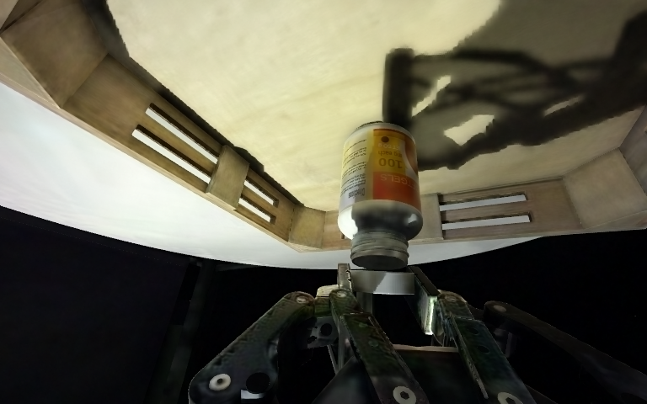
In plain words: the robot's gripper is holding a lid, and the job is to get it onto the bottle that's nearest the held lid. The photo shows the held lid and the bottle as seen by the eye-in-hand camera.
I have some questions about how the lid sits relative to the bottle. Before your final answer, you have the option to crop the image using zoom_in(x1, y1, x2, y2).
zoom_in(330, 210, 430, 310)
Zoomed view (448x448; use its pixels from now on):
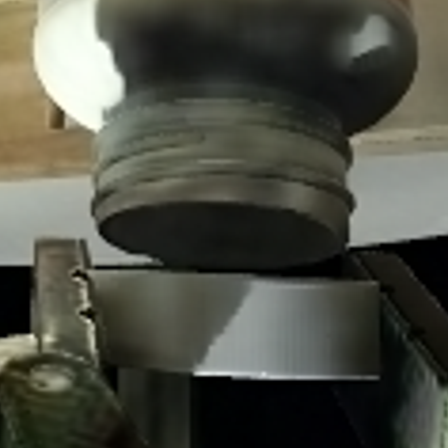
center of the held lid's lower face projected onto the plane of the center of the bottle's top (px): (222, 231)
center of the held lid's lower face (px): (222, 275)
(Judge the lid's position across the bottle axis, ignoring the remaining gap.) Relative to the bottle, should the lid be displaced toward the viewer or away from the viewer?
Away from the viewer
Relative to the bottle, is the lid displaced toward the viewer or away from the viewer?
Toward the viewer
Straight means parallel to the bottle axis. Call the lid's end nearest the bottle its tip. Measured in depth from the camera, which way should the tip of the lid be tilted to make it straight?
Away from the camera
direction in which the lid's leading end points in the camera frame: [0.04, -0.96, 0.27]
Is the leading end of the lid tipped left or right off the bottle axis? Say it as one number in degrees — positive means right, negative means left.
0
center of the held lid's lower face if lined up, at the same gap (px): (220, 281)
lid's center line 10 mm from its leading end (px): (223, 354)
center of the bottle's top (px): (220, 238)
